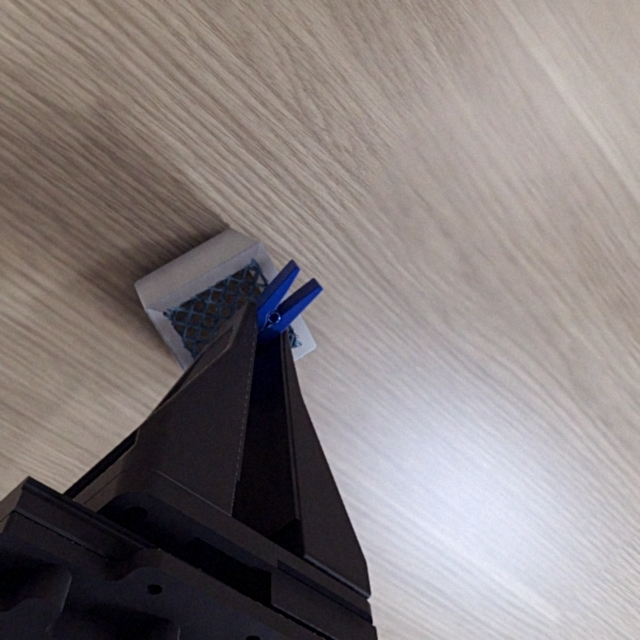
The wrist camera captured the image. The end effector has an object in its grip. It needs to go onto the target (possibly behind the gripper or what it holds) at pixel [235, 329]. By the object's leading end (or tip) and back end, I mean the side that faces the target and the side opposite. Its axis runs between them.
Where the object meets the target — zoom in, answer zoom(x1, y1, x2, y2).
zoom(0, 150, 370, 520)
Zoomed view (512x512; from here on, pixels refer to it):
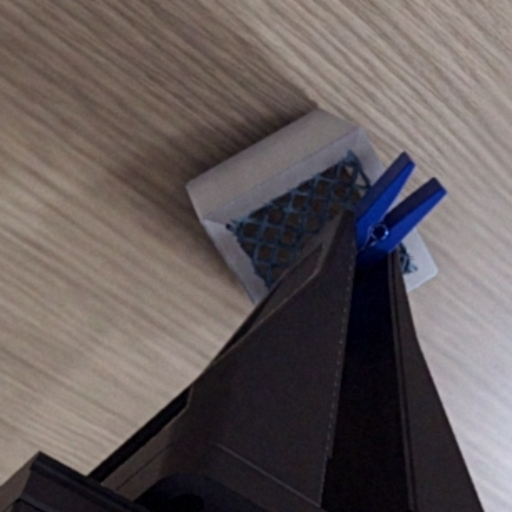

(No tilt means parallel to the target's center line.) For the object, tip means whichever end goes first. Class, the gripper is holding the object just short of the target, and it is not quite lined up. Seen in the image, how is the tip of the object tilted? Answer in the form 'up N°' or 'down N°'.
up 7°

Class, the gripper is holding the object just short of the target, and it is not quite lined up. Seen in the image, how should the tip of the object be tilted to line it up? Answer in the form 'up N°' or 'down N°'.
down 7°

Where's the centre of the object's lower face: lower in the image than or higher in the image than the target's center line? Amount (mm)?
higher, 1.7 mm

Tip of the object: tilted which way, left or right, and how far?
7° to the right

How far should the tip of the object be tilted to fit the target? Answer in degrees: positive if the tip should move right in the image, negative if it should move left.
-7°

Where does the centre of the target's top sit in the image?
(326, 247)

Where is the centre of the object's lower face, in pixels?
(351, 242)

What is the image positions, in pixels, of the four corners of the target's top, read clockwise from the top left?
(197, 219), (362, 123), (441, 272), (292, 366)

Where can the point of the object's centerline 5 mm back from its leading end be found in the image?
(354, 251)

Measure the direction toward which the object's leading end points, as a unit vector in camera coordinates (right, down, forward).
[-0.24, -0.37, 0.90]

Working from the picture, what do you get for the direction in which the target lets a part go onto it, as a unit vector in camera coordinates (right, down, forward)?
[-0.35, -0.24, 0.90]

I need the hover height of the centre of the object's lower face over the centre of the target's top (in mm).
4.1 mm

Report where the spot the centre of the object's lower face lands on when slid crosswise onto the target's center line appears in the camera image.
(330, 252)

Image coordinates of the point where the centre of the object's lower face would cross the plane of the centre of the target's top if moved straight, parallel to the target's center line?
(346, 238)
